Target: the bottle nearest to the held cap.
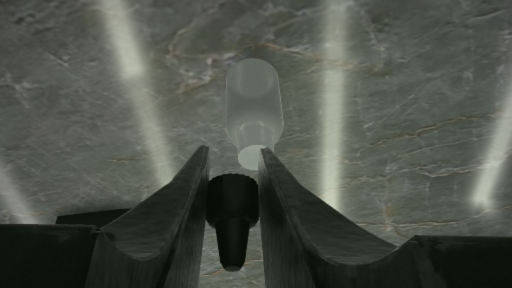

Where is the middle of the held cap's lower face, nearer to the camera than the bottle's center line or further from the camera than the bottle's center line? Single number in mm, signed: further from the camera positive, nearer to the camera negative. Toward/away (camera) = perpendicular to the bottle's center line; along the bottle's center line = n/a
-1.4
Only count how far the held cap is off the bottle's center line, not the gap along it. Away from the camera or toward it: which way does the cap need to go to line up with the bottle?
away
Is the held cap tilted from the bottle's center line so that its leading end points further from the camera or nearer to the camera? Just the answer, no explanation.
nearer
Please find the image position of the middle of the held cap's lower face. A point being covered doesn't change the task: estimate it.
(232, 185)
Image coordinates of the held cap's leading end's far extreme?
(233, 197)
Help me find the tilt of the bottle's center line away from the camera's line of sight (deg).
45
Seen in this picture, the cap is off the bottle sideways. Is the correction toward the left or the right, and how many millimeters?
Toward the right, 7.5 mm
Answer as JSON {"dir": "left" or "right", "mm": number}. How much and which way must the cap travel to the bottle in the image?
{"dir": "right", "mm": 7.5}
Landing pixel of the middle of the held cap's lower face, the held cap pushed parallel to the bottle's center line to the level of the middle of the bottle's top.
(232, 155)
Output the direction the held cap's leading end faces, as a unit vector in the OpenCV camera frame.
[-0.03, -0.83, 0.56]
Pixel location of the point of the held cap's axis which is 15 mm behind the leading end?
(232, 232)
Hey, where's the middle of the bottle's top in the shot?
(256, 157)
